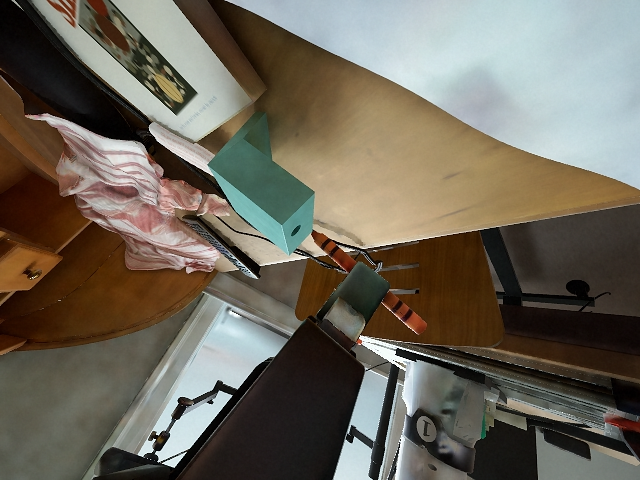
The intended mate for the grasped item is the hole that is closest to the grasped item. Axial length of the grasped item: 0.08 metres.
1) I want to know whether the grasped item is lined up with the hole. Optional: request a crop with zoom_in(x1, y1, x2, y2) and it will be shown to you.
zoom_in(260, 180, 360, 280)
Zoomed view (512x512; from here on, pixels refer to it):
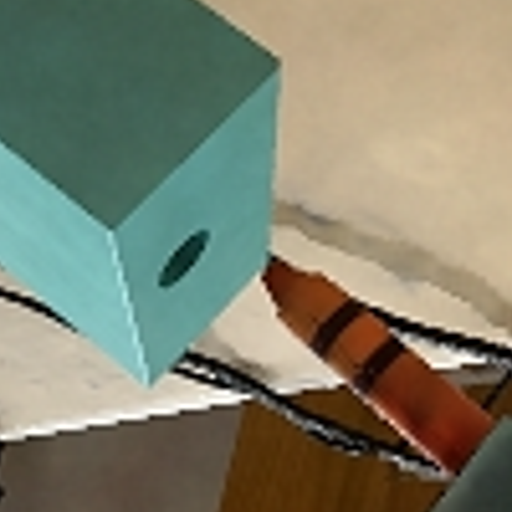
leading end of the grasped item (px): (268, 268)
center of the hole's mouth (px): (184, 259)
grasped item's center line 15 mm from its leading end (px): (361, 350)
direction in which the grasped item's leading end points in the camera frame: [-0.73, -0.64, 0.23]
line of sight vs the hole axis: 72°
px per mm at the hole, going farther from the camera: 2.5
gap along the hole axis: 8.9 mm
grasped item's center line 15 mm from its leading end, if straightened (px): (366, 346)
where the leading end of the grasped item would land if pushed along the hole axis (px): (212, 224)
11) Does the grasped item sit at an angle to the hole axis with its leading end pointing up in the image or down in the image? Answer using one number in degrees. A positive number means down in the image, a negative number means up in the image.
-3
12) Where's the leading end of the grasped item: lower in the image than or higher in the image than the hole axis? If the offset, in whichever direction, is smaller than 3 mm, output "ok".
higher
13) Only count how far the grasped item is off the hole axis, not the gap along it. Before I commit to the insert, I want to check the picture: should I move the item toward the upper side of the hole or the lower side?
Move it toward the lower side in the picture.
